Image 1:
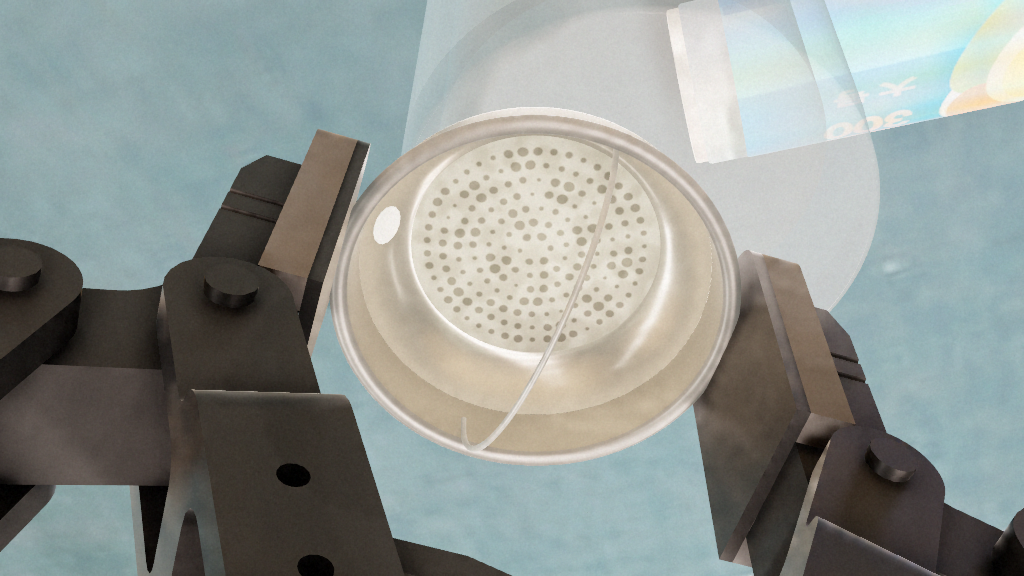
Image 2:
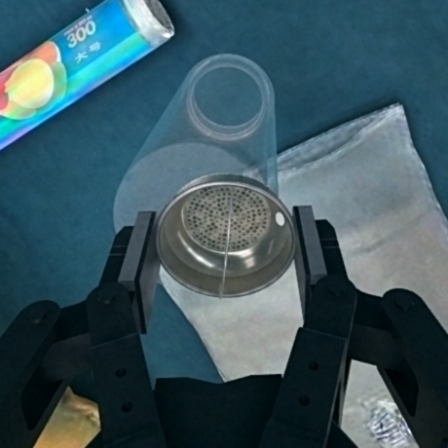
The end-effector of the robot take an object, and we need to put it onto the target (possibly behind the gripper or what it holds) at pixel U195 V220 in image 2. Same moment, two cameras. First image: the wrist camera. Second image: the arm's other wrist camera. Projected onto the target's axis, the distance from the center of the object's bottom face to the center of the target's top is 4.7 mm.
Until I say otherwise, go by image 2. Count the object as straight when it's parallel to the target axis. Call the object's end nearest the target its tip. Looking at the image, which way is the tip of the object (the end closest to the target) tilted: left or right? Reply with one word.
left
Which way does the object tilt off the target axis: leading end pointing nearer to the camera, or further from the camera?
nearer
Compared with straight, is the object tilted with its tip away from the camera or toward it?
It's tilted with its tip toward the camera.
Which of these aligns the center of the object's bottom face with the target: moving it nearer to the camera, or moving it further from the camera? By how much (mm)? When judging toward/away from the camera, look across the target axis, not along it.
further, 7.3 mm
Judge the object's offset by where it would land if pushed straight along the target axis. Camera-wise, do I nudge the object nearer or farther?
farther
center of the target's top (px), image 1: (635, 225)
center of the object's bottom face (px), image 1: (535, 248)
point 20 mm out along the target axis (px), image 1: (644, 321)
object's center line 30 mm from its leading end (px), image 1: (532, 377)
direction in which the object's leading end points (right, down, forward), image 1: [0.03, -0.52, 0.85]
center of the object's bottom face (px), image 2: (226, 216)
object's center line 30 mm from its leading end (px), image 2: (224, 272)
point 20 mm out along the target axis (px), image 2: (187, 248)
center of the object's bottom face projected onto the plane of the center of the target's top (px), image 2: (227, 210)
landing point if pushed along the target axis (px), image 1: (535, 227)
